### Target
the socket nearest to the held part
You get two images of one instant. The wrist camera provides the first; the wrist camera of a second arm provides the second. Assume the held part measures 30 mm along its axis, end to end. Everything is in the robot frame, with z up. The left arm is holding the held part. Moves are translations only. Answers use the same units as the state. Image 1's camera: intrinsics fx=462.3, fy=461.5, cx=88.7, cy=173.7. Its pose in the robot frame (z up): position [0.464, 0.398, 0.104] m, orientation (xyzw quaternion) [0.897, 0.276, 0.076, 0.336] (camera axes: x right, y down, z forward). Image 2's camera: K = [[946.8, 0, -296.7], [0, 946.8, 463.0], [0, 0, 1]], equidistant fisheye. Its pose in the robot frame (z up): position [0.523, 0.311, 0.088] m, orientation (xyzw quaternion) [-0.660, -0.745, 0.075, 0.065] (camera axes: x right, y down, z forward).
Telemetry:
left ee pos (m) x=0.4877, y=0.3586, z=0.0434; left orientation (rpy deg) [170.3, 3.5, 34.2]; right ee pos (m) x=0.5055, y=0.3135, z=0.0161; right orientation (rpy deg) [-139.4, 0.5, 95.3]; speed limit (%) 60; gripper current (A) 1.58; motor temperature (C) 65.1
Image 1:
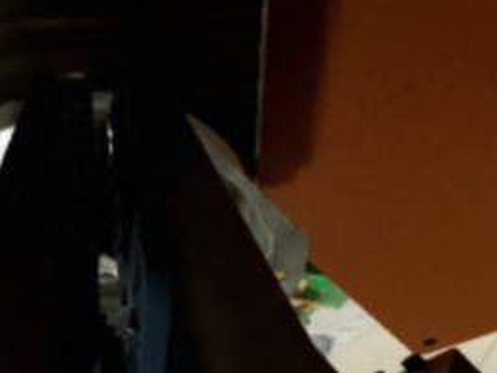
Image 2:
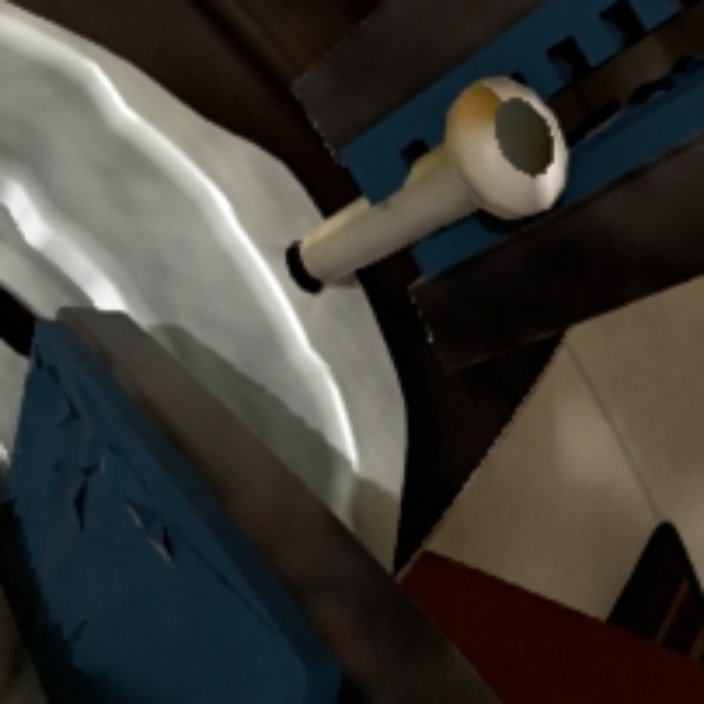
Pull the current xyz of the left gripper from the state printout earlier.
x=0.4877, y=0.3586, z=0.0434
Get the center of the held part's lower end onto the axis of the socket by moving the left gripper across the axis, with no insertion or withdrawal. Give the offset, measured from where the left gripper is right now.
x=0.0001, y=0.0000, z=0.0000
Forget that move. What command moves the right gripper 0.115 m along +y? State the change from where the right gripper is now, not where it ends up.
x=0.0000, y=0.1150, z=0.0000
